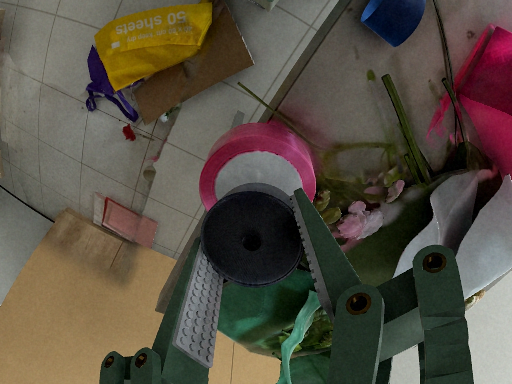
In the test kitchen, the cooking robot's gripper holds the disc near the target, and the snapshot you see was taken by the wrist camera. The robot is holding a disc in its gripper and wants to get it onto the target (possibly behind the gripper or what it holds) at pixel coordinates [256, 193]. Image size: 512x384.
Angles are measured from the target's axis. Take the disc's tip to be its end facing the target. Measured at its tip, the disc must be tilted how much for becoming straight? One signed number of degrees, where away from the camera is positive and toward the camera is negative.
-24°
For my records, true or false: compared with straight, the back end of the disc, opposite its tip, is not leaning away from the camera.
True
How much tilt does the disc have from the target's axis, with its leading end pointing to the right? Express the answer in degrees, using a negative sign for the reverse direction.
6
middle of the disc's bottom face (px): (256, 227)
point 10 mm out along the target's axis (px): (256, 203)
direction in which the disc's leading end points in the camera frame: [0.11, -0.20, 0.97]
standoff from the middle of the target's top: 31.4 mm
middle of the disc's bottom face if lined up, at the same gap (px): (254, 226)
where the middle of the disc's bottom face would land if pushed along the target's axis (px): (257, 193)
